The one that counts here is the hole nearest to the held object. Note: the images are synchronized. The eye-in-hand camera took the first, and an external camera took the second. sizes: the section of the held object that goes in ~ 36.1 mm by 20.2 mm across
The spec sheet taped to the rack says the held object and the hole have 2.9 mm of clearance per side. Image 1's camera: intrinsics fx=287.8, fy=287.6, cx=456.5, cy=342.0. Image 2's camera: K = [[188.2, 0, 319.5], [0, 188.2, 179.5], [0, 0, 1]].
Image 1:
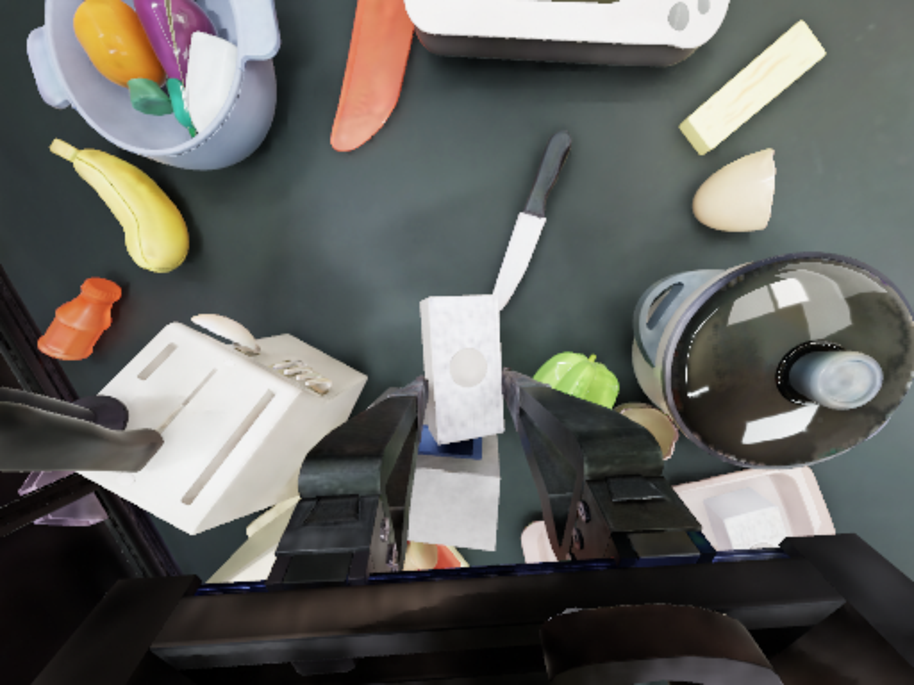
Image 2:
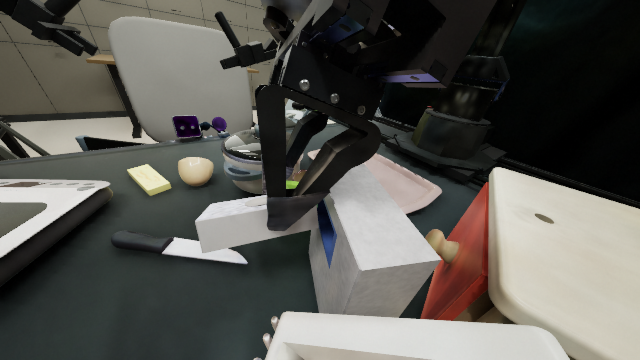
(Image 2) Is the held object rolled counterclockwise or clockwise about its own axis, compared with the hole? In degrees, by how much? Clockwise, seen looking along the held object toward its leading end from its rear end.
counterclockwise, 23.7°
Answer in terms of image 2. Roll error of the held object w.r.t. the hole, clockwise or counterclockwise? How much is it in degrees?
counterclockwise, 23.7°
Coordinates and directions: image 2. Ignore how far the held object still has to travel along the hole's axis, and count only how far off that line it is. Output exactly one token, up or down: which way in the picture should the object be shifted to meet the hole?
down
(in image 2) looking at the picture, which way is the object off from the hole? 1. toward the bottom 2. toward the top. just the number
2
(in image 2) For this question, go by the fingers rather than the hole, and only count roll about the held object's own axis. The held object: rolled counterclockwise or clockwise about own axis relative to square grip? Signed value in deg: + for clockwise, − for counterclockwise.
-17.1
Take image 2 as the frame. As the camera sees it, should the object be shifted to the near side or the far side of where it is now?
the near side
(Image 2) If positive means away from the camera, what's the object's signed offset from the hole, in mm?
+11.6 mm
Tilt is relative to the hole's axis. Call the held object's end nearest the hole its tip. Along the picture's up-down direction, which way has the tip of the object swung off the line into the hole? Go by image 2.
Upward
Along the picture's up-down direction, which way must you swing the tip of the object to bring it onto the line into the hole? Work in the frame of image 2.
Downward
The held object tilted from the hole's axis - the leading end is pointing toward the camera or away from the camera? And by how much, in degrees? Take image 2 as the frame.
away, 1.4°
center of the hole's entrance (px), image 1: (434, 439)
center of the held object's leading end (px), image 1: (465, 431)
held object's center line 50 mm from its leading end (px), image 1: (460, 338)
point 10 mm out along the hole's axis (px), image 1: (435, 422)
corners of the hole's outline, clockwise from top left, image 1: (404, 425), (474, 431), (472, 456), (389, 448)
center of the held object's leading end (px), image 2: (311, 206)
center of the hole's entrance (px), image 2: (323, 221)
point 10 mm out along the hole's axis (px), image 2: (309, 223)
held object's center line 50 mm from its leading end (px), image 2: (241, 219)
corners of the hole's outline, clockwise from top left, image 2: (319, 189), (334, 232), (328, 260), (316, 214)
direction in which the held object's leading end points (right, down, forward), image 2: [0.95, -0.14, 0.27]
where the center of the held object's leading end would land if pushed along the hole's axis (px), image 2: (319, 205)
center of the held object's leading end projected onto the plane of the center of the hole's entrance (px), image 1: (465, 442)
